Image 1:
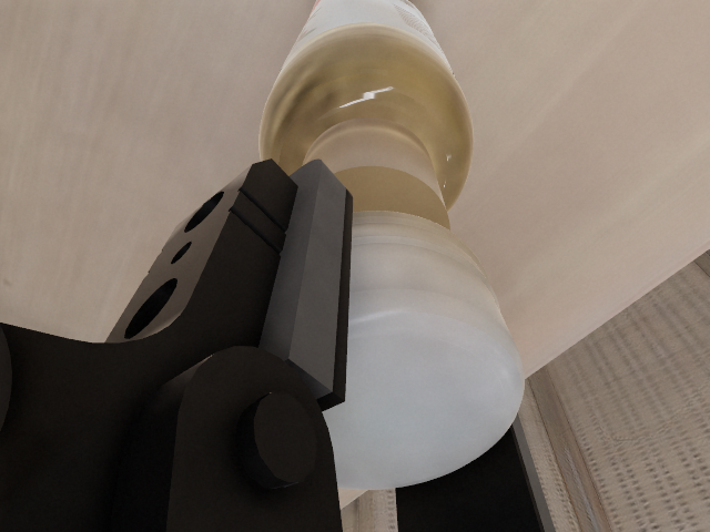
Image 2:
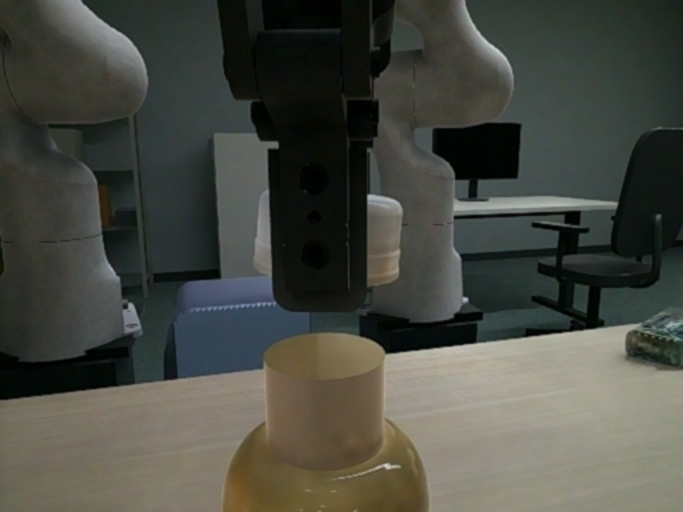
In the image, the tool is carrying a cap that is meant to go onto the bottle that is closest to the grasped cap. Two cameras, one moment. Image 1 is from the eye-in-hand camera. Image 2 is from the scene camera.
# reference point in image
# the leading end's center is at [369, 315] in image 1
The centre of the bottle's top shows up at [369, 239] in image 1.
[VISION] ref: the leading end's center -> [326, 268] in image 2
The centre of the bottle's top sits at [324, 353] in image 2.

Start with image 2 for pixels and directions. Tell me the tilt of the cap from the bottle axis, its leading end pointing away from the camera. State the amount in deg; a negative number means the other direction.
0
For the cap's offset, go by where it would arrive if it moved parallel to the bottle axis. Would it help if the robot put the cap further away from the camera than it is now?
No
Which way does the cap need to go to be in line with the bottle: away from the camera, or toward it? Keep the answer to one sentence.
It needs to go toward the camera.
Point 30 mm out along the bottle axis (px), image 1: [373, 345]
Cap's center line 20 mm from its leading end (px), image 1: [382, 414]
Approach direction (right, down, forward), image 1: [0.00, -0.63, 0.78]
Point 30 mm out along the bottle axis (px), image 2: [323, 251]
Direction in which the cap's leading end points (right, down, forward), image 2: [-0.08, 0.98, 0.18]
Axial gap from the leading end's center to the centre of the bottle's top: 24.8 mm
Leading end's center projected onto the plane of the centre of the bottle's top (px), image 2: [327, 351]
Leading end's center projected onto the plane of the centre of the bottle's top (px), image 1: [366, 233]
